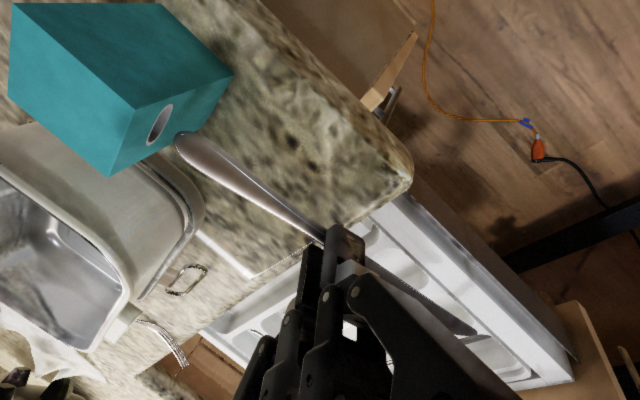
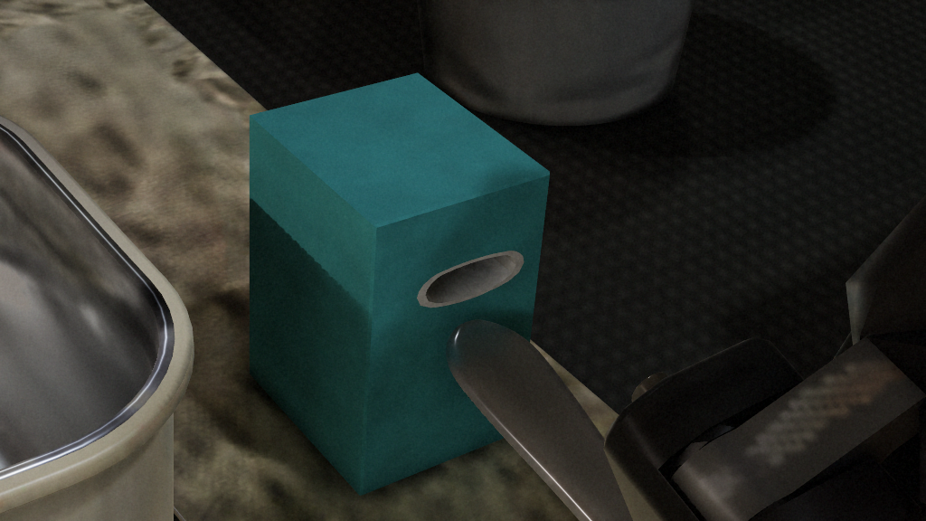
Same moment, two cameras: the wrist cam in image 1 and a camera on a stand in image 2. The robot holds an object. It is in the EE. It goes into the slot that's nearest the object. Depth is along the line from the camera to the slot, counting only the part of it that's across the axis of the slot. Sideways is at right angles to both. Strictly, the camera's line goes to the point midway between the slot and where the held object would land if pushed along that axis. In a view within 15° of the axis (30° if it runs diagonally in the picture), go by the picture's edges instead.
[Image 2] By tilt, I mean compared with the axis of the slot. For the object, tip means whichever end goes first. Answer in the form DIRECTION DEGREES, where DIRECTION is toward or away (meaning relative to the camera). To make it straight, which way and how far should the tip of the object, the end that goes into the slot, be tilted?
away 9

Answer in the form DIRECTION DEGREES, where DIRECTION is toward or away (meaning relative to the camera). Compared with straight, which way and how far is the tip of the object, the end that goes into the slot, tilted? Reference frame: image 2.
toward 9

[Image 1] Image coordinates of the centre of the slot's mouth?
(159, 125)

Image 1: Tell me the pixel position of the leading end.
(174, 135)

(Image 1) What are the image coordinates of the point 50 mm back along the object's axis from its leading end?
(265, 197)

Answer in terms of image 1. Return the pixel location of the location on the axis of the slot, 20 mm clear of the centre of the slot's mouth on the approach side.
(196, 158)

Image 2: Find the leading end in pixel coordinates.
(464, 324)

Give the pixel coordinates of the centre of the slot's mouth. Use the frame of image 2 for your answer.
(471, 279)

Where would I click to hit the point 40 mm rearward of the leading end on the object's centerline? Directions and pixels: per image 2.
(580, 473)

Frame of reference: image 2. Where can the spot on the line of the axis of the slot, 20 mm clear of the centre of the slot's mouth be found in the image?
(532, 332)

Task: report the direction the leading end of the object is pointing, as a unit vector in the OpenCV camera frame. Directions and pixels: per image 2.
[-0.53, -0.66, 0.54]

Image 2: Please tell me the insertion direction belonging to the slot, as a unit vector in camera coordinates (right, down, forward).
[-0.57, -0.49, 0.66]

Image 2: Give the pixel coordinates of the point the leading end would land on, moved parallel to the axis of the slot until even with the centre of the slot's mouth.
(450, 312)

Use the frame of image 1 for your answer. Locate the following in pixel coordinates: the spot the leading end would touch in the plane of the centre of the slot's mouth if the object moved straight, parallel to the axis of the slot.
(166, 128)
